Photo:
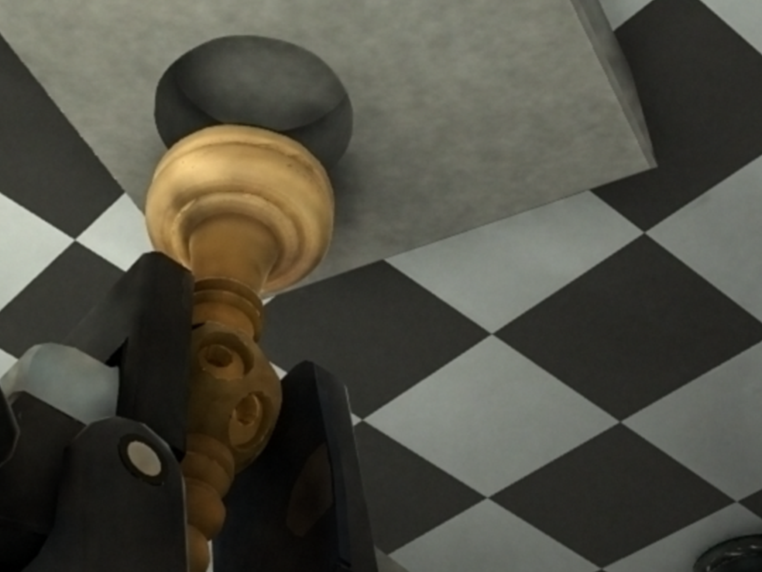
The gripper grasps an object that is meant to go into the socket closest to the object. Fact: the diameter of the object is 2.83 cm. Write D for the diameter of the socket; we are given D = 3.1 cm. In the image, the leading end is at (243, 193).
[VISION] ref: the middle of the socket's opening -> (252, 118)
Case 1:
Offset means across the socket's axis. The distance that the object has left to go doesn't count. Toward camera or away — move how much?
8.4 mm toward the camera.
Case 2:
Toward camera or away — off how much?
8.4 mm away from the camera.
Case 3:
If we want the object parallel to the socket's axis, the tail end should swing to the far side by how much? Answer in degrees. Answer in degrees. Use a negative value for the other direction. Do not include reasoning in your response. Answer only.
1
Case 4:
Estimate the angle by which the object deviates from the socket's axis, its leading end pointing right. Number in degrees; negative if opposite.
0
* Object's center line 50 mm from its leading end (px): (202, 455)
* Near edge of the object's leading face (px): (254, 120)
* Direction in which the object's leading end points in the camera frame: [0.10, -0.59, 0.80]
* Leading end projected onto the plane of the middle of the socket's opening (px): (248, 160)
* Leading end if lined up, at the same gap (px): (247, 151)
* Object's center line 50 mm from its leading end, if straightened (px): (205, 459)
